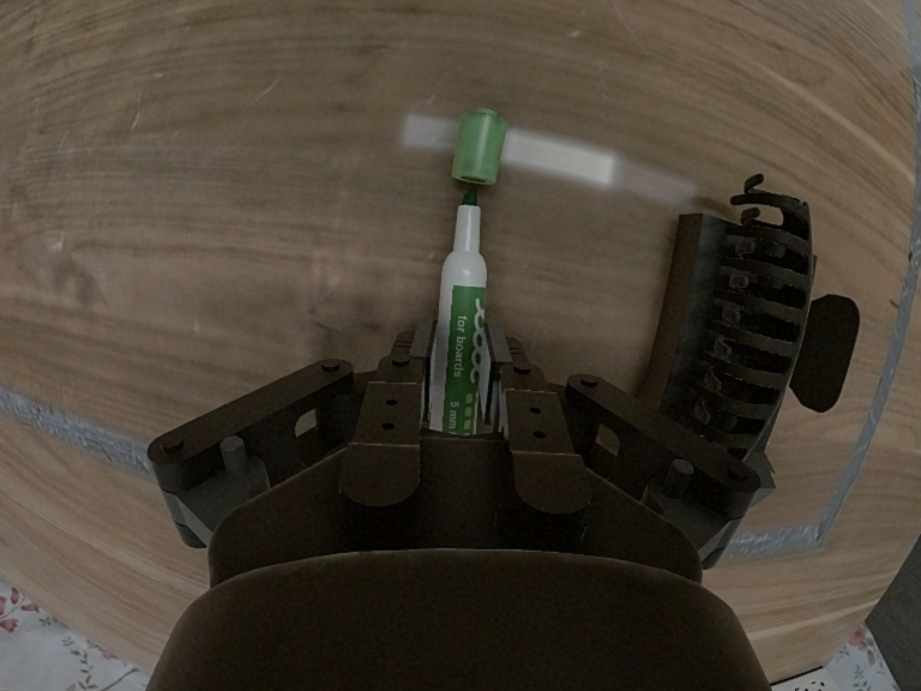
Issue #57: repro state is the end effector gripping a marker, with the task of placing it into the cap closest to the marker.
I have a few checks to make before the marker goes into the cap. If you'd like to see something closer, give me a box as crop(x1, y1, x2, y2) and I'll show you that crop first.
crop(420, 140, 540, 260)
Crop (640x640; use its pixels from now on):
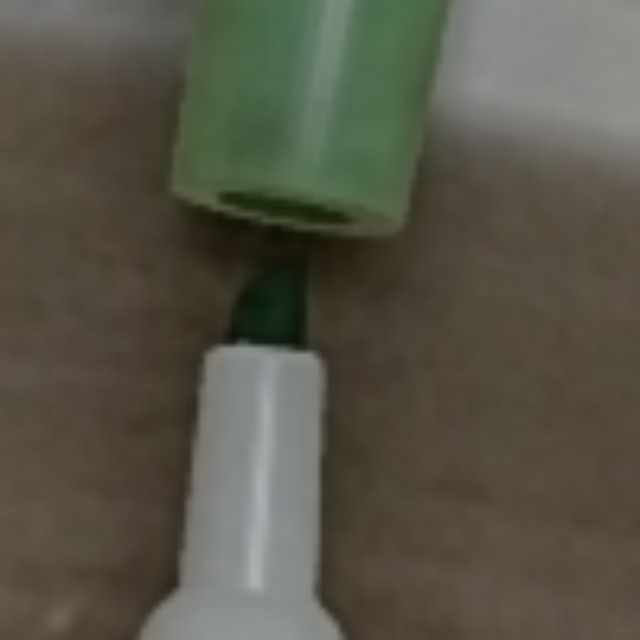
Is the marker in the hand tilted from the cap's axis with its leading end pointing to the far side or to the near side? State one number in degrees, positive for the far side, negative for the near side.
+4
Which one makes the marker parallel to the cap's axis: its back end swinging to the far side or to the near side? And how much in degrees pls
4° to the far side
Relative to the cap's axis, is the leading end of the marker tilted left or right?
left
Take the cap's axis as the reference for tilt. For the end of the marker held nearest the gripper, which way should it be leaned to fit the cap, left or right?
left
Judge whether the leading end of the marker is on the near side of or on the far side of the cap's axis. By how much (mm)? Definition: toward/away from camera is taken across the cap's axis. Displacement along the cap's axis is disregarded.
Hard to tell from this view: probably between 1 mm to the near side and 12 mm to the far side. I'd look again from closer, or from another side.
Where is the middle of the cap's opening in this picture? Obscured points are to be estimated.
[285, 209]
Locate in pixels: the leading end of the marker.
[284, 259]
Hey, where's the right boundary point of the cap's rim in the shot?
[357, 222]
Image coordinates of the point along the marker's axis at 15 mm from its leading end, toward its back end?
[268, 476]
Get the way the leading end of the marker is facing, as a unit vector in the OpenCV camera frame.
[0.07, -0.98, -0.17]
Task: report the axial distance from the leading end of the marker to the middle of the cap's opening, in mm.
3
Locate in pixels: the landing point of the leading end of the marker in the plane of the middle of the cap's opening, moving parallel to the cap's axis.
[292, 214]
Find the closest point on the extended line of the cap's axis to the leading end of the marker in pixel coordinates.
[277, 254]
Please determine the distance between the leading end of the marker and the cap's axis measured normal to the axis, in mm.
2
